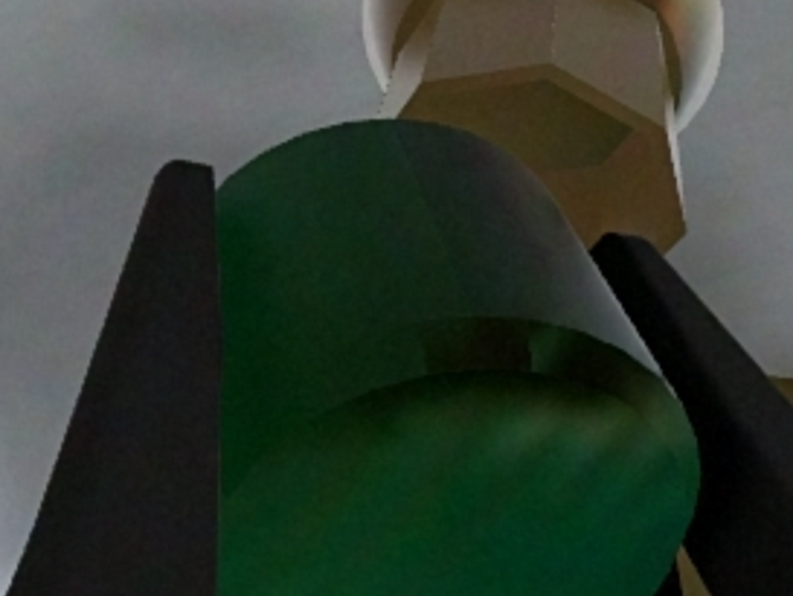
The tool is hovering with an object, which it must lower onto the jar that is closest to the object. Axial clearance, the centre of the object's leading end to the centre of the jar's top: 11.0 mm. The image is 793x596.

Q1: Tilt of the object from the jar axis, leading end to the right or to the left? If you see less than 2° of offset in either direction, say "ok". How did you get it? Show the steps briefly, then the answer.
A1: Leading end at (375, 295)
20 mm back along its center line: (435, 511)
If it were straight, that would be at (312, 526)
The difference has a component of 117.4 px to the right
At about 16.75 px/mm, that's 117.4 / 16.75 = 7.0 mm
Its tail end leans asin(7.0 / 20) = 20° that way, so its leading end points to the left
So: Left
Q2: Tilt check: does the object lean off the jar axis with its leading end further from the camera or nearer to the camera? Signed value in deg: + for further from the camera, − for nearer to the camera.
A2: 8
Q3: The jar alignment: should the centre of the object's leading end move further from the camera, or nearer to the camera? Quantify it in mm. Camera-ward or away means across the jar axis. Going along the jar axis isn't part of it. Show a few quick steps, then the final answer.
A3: Leading end at (375, 295), jar at (519, 200)
Gap along the axis ≈ 11.0 mm
Pushed straight on, it lands at (399, 204)
Its miss has a component of 28.4 px further from the camera
Scale that way ≈ 9.13 px/mm
Offset = 28.4 / 9.13 = 3.1 mm
So: Nearer, 3.1 mm
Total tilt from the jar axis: 22°
